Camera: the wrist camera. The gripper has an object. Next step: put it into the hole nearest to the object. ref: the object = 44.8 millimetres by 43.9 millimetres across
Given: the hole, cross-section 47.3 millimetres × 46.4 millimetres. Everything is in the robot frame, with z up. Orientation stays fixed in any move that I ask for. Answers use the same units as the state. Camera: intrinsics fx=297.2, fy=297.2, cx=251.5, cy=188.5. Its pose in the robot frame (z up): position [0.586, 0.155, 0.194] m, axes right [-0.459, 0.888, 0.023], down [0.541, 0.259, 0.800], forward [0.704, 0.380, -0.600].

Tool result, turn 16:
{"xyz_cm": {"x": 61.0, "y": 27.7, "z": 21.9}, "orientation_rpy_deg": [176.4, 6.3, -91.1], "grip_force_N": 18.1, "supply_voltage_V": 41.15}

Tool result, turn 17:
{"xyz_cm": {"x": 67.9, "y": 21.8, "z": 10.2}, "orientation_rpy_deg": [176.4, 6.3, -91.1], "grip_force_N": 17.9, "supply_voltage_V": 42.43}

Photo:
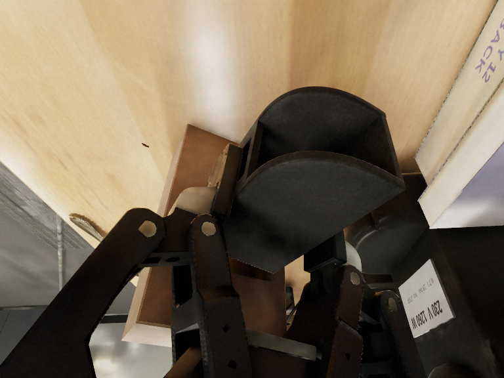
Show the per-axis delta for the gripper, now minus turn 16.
{"x": 6.9, "y": -5.9, "z": -11.7}
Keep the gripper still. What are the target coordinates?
{"x": 67.9, "y": 21.8, "z": 10.2}
